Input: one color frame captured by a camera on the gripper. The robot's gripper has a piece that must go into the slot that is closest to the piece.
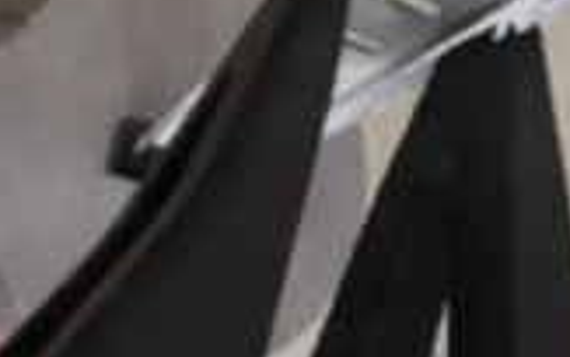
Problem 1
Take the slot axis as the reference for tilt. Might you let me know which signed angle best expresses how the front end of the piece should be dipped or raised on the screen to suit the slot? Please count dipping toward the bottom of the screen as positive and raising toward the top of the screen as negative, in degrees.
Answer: -5°
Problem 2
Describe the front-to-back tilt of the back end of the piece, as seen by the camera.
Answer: Leaning toward the camera
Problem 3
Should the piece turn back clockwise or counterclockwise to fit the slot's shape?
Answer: counterclockwise
